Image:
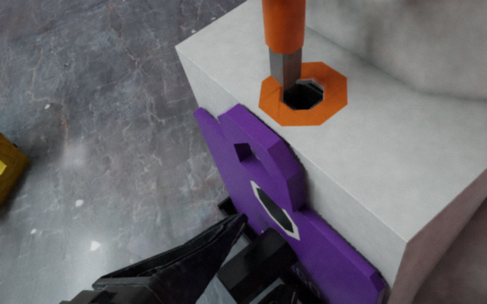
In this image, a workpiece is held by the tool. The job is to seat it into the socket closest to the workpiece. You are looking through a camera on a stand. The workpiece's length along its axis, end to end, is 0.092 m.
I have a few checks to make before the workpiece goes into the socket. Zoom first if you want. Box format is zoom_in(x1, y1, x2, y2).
zoom_in(190, 0, 350, 160)
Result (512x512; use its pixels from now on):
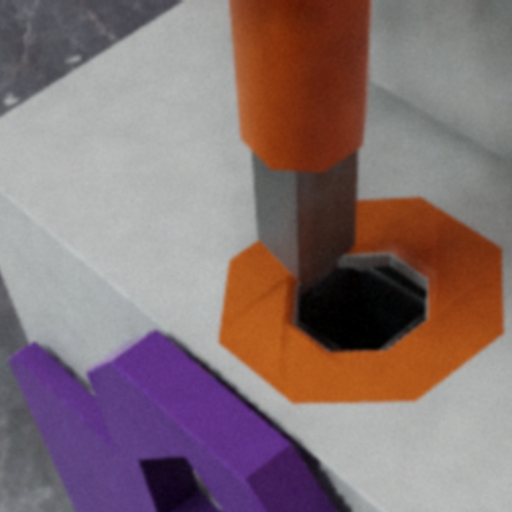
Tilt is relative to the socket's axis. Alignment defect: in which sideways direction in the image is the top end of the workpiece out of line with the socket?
Right
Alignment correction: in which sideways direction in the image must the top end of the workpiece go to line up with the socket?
Left
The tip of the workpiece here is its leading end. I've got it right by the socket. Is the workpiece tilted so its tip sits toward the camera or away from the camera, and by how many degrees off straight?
Tip away from the camera, 10°
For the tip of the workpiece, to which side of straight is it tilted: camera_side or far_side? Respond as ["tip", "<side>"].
["tip", "far_side"]
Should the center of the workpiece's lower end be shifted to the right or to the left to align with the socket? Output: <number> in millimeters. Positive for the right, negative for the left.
5
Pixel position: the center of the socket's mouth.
[360, 295]
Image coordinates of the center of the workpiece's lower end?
[306, 256]
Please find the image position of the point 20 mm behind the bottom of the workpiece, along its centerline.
[304, 138]
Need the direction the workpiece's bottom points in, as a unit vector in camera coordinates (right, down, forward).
[0.10, 0.44, 0.89]
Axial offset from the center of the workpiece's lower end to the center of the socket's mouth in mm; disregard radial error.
5 mm
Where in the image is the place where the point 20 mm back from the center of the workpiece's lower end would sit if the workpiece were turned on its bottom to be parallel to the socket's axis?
[286, 116]
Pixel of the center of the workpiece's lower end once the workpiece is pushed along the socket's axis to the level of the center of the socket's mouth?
[311, 288]
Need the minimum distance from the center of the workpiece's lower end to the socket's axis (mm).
6
